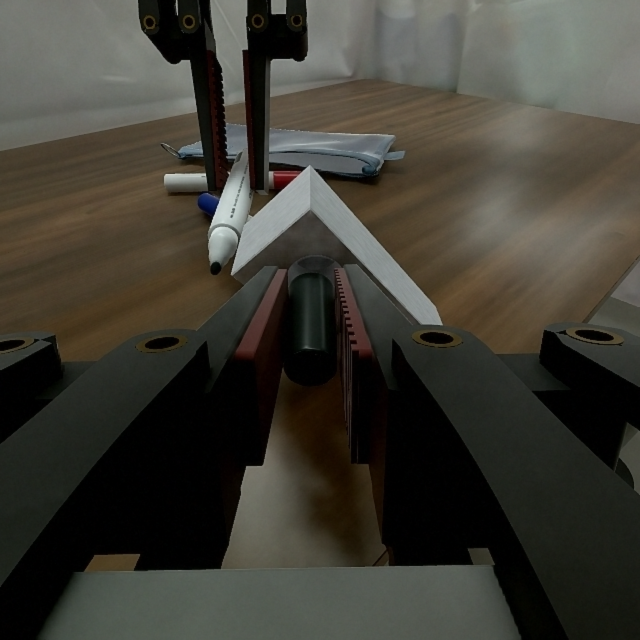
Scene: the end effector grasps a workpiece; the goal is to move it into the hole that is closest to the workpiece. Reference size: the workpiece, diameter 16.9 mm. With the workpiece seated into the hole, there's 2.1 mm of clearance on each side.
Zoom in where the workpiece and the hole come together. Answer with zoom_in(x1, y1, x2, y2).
zoom_in(230, 230, 410, 410)
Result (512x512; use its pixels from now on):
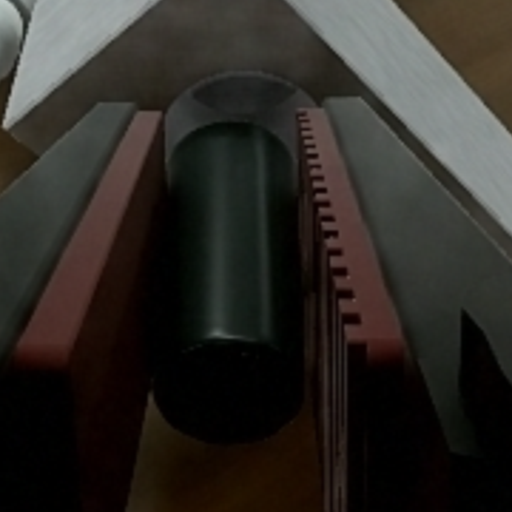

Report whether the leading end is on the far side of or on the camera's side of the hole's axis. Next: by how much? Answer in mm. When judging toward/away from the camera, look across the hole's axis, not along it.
Far side, 2.3 mm

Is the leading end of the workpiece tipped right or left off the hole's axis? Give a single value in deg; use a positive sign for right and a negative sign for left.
1

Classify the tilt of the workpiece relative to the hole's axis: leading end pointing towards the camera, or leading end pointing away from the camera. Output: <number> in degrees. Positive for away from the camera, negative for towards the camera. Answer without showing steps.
2

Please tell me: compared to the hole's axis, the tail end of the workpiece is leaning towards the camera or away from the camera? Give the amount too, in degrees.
Towards, 2°

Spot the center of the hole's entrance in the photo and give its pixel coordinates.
(243, 143)

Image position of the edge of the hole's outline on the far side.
(244, 208)

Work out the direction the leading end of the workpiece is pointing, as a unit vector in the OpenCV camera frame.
[-0.01, -0.63, 0.78]

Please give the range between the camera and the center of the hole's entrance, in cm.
13.8 cm

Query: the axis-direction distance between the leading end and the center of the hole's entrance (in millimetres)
4.0 mm

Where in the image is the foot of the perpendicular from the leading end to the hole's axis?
(244, 162)

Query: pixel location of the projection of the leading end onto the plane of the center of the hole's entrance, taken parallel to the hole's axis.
(231, 158)
